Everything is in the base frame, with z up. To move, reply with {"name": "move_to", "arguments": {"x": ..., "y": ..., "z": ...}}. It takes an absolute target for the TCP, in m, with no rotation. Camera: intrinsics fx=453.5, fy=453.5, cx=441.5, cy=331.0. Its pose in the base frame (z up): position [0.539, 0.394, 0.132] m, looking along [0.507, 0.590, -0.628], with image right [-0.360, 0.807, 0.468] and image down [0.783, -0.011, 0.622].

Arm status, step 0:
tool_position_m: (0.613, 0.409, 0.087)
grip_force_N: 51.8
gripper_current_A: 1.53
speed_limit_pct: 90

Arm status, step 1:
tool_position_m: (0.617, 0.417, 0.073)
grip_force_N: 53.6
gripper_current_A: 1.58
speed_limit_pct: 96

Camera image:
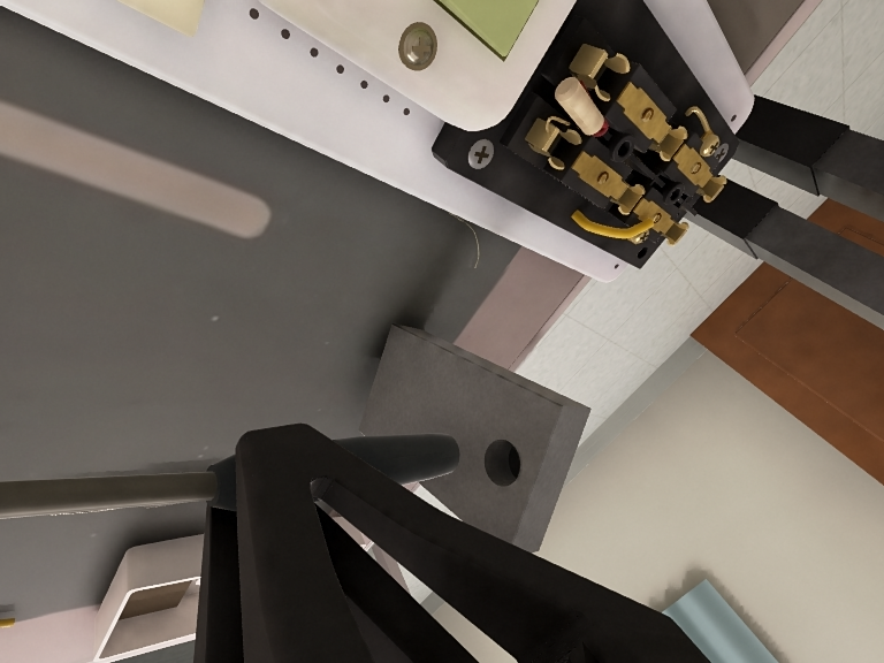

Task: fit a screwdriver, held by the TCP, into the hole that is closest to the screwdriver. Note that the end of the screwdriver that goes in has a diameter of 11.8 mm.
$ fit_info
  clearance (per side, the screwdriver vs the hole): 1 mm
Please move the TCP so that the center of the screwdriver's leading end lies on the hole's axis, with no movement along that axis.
{"name": "move_to", "arguments": {"x": 0.618, "y": 0.417, "z": 0.077}}
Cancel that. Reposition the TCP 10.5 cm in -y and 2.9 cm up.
{"name": "move_to", "arguments": {"x": 0.617, "y": 0.312, "z": 0.102}}
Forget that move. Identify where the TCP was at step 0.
(0.613, 0.409, 0.087)
